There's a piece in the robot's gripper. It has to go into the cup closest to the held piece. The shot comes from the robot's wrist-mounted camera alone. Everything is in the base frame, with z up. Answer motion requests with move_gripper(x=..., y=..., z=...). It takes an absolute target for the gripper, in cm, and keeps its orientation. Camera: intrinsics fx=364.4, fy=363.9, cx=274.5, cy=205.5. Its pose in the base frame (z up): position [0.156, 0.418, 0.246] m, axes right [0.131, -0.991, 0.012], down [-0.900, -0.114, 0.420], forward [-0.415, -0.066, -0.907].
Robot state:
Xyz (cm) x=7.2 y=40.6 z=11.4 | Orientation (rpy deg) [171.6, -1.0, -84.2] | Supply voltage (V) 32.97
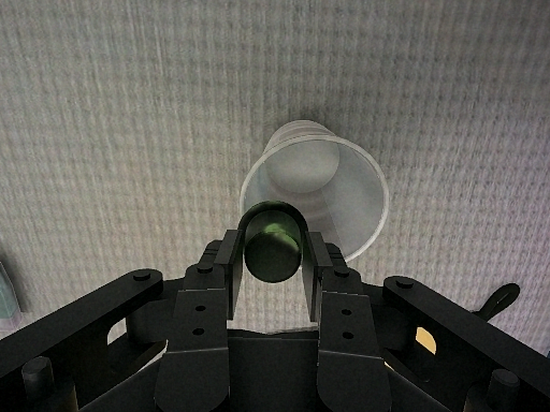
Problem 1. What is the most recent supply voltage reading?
32.97 V
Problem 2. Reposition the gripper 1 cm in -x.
move_gripper(x=6.2, y=40.6, z=11.4)
